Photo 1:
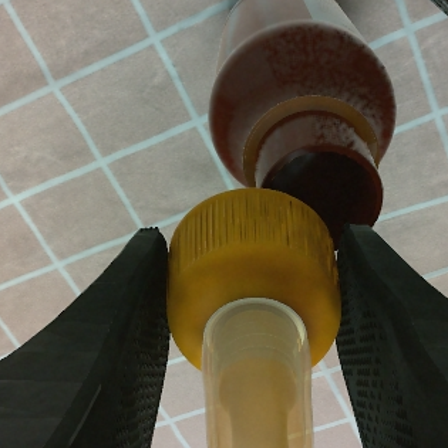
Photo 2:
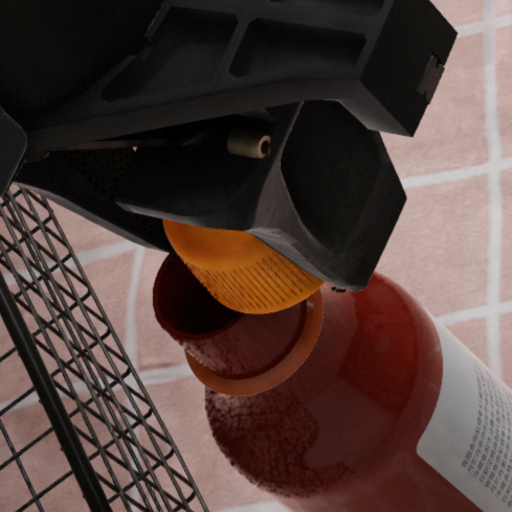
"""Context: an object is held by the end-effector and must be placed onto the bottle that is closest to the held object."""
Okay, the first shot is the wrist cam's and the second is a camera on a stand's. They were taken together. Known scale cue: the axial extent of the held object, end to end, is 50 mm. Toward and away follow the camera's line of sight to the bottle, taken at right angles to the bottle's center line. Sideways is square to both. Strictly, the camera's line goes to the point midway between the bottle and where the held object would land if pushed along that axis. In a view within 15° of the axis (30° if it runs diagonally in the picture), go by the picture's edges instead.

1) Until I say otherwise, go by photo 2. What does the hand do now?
Shift the object 15.2 mm toward the bottom of the picture and 8.1 mm to the far side. Then slide it straight on.
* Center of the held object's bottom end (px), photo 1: [251, 258]
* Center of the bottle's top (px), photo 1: [320, 201]
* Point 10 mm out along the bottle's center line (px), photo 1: [327, 228]
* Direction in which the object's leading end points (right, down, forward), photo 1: [0.01, -0.46, 0.89]
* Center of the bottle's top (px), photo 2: [207, 282]
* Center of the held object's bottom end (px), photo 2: [276, 237]
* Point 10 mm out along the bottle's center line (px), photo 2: [182, 260]
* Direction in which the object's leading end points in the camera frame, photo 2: [0.43, 0.47, 0.77]
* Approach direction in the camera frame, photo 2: [0.43, 0.44, 0.79]
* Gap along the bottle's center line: 3.9 mm
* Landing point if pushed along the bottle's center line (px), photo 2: [286, 246]
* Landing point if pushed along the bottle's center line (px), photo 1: [251, 247]
